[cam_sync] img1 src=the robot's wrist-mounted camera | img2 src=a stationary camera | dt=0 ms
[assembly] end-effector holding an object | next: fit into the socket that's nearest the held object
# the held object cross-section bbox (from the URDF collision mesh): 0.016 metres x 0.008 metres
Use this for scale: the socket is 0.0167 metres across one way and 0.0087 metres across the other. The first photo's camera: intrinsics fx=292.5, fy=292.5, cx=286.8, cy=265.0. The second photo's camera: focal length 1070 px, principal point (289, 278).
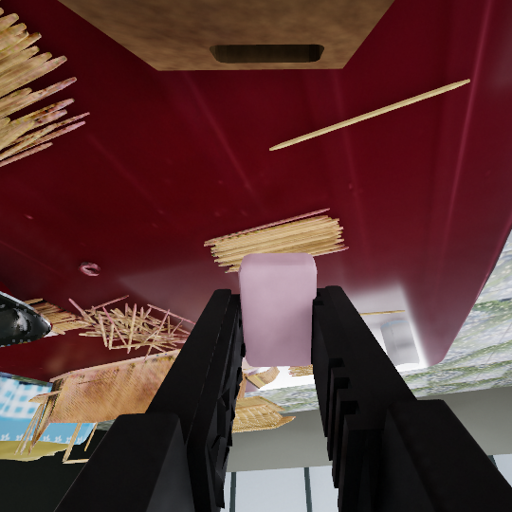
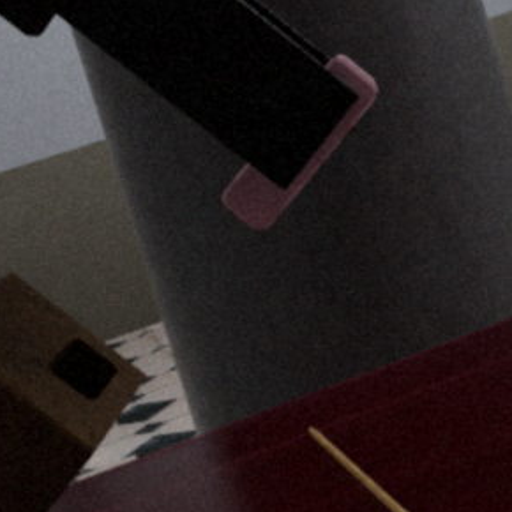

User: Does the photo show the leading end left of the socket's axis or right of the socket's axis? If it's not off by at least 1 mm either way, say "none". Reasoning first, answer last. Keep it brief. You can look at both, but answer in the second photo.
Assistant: Leading end at (244, 210), socket at (84, 368)
Gap along the axis ≈ 34.3 mm
Pushed straight in, it lands at (108, 384)
Its miss has a component of 29.2 px right
Scale that way ≈ 6.62 px/mm
Offset = 29.2 / 6.62 = 4.4 mm
=> Right

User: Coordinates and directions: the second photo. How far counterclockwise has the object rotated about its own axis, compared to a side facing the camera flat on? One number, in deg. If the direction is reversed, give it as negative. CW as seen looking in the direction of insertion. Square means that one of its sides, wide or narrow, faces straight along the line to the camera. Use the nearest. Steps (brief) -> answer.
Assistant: Across its leading end, its midline runs from (222, 192) to (265, 227)
Square to the camera, that would run from (223, 192) to (265, 227)
So it's rolled about 2° counterclockwise
=> 2

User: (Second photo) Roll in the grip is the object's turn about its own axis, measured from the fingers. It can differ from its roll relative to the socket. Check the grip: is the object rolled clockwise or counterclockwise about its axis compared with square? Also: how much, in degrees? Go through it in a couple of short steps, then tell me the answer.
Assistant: Across its leading end, its midline runs from (222, 192) to (265, 227)
Square in the fingers, that would run from (223, 192) to (265, 227)
So it's rolled about 2° counterclockwise
=> Counterclockwise, 2 deg

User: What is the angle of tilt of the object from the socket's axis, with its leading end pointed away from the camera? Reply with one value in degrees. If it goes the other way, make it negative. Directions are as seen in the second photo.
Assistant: 0

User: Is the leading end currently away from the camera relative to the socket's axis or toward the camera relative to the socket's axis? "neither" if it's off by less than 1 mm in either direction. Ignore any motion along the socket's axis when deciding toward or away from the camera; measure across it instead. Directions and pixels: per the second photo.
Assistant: neither

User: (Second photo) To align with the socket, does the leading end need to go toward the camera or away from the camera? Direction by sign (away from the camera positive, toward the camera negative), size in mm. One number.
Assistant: -0.5
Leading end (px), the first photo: (277, 257)
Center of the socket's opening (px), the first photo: (267, 54)
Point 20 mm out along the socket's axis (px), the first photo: (272, 189)
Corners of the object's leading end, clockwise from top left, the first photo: (242, 251), (313, 250), (316, 263), (237, 264)
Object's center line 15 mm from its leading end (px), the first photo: (279, 318)
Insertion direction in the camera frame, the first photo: [-0.02, -0.93, -0.36]
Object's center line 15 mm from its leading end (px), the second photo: (310, 130)
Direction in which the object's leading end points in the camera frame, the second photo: [-0.63, 0.74, 0.22]
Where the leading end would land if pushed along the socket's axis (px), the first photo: (271, 62)
